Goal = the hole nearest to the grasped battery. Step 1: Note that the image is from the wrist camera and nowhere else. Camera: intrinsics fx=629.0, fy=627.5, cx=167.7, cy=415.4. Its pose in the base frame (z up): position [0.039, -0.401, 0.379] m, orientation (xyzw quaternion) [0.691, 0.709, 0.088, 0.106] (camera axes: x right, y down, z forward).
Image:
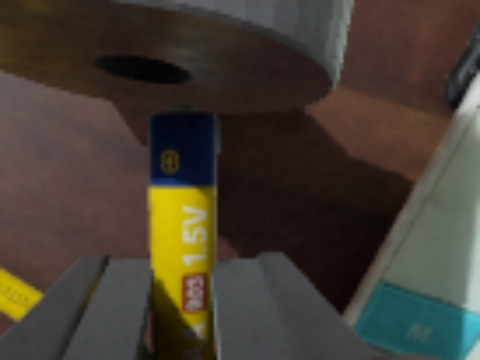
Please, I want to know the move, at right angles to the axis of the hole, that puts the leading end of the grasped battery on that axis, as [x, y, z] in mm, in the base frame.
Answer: [-0.6, -5.9, 3.6]
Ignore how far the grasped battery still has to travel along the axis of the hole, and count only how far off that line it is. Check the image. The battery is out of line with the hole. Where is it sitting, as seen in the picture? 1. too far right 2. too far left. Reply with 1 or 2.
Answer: 1
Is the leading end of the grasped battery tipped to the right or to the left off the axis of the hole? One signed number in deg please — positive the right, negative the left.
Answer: -8
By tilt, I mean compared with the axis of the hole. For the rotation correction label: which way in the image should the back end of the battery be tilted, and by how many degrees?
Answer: Left, 8°
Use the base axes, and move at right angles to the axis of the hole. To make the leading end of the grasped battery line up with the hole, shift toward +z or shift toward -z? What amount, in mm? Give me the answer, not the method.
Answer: +z, 4 mm
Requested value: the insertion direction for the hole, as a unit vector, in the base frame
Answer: [-0.99, 0.10, 0.00]
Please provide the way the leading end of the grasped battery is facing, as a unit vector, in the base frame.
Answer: [-0.99, -0.03, 0.11]
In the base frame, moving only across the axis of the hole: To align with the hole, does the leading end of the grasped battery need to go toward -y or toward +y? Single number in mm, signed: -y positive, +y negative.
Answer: +6
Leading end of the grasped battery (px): [182, 103]
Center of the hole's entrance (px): [142, 70]
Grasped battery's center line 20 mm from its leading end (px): [182, 245]
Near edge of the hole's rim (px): [142, 56]
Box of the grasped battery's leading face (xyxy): [149, 101, 215, 106]
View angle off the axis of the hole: 77°
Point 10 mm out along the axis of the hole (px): [135, 147]
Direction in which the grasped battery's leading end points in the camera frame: [-0.01, -0.93, -0.38]
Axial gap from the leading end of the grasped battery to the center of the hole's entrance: 3 mm
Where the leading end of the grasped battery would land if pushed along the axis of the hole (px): [185, 82]
